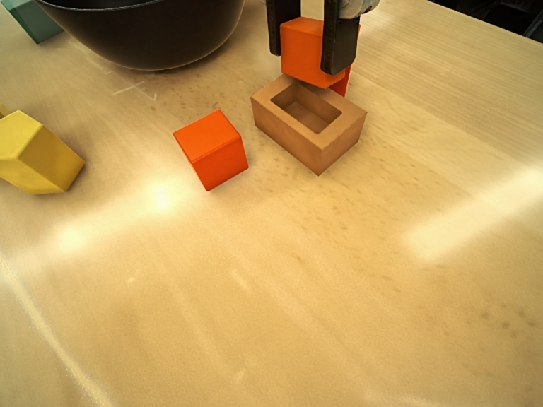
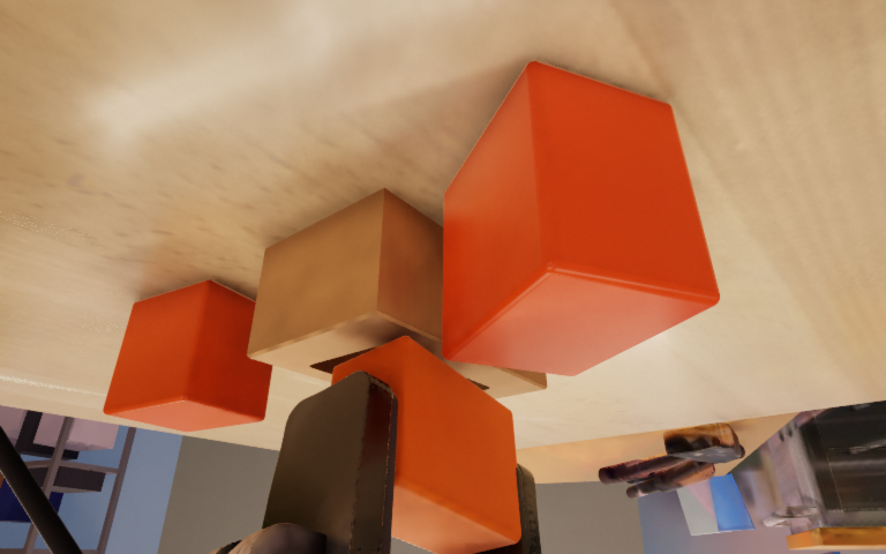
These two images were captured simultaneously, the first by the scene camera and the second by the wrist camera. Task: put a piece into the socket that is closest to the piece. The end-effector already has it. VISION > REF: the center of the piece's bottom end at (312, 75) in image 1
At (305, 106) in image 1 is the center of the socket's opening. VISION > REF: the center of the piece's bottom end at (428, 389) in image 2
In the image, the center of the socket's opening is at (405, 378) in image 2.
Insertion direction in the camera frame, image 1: [0.07, 0.46, 0.89]
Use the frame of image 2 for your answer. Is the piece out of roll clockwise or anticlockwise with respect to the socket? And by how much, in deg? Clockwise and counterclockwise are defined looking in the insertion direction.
0°
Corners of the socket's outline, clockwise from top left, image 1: (269, 100), (295, 81), (343, 113), (317, 134)
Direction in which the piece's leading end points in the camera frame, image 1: [0.10, 0.67, 0.74]
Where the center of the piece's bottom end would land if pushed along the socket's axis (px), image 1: (311, 85)
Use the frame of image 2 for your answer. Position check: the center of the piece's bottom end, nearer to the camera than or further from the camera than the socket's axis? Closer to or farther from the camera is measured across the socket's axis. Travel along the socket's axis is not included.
Nearer
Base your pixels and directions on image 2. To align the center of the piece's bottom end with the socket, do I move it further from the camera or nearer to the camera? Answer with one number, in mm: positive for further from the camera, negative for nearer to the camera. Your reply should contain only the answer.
+18
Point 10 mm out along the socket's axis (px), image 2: (403, 419)
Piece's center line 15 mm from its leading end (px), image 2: (426, 458)
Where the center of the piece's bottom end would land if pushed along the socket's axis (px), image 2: (429, 354)
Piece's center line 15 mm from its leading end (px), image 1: (312, 50)
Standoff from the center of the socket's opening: 8 mm
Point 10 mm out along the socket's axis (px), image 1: (306, 93)
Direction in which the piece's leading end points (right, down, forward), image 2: [0.01, -0.74, 0.67]
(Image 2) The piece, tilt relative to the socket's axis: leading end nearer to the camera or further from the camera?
Further
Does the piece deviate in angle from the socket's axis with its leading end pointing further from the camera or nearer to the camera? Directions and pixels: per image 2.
Further
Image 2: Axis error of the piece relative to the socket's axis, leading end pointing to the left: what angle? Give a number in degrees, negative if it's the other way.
-1
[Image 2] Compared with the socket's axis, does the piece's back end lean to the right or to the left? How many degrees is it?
1° left
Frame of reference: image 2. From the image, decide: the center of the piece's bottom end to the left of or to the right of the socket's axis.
Right
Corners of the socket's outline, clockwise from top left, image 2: (306, 366), (380, 344), (493, 388), (423, 402)
